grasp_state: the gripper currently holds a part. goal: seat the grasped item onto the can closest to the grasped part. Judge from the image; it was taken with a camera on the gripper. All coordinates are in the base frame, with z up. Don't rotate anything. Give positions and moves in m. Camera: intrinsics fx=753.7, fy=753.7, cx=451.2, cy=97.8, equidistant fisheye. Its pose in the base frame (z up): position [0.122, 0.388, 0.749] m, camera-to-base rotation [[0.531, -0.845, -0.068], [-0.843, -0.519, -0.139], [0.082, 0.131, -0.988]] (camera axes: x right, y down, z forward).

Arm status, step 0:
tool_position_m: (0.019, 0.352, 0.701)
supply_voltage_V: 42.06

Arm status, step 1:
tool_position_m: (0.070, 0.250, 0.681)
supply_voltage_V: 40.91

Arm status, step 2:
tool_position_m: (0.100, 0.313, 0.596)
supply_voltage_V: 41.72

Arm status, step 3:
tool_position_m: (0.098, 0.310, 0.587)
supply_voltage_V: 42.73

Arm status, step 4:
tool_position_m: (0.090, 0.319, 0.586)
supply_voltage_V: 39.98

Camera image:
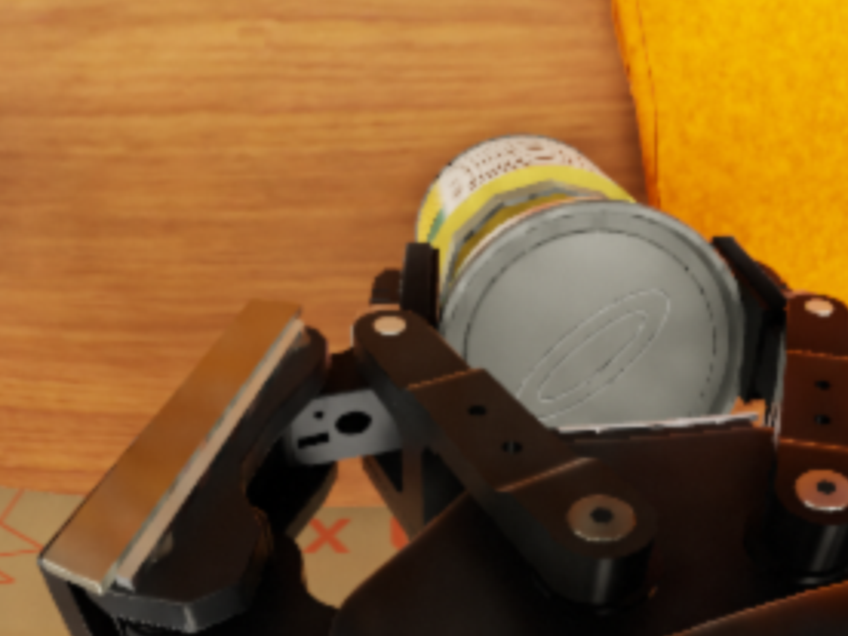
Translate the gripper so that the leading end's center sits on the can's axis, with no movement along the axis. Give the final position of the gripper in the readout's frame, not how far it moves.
(0.089, 0.319, 0.586)

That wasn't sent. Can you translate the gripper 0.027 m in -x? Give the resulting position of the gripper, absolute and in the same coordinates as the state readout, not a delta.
(0.063, 0.319, 0.586)

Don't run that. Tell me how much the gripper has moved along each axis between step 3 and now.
(-0.008, 0.009, -0.001)
